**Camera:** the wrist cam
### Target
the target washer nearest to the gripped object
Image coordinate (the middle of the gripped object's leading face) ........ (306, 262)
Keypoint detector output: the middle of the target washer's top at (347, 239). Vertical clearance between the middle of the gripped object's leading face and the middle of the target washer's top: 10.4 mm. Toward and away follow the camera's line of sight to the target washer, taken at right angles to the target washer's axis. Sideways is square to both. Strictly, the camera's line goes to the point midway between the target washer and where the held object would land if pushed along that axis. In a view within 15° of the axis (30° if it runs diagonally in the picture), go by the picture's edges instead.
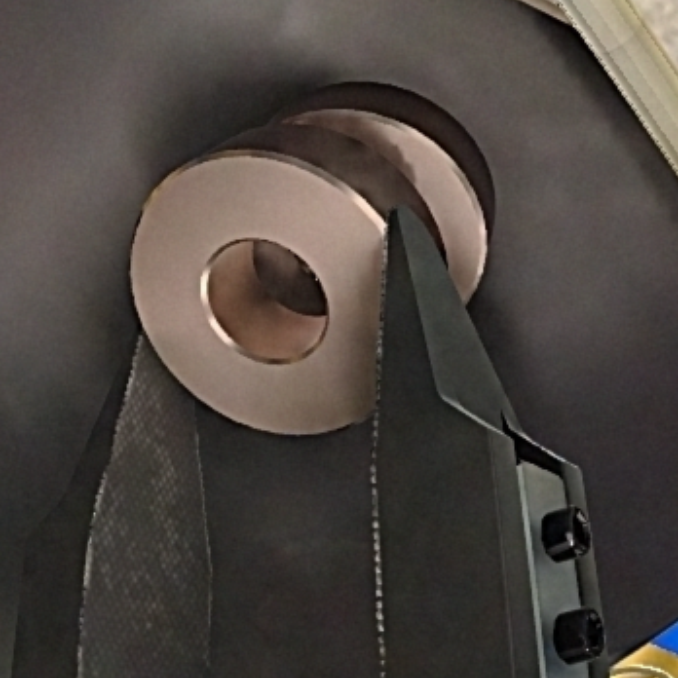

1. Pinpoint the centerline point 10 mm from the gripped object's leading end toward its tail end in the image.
(275, 291)
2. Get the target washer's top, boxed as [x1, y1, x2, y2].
[217, 110, 486, 354]
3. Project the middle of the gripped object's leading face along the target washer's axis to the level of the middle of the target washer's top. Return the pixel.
(327, 229)
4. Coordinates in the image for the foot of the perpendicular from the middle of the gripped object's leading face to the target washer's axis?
(328, 274)
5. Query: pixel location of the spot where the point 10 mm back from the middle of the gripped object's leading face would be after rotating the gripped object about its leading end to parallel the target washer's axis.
(284, 299)
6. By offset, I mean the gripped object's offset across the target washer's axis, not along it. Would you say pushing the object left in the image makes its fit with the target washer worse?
Yes
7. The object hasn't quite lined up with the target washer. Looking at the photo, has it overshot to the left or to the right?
It has overshot to the left.
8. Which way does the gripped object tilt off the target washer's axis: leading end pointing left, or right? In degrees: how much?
Right, 8°
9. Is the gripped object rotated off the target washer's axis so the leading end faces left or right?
Right
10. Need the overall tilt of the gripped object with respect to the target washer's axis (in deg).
8°
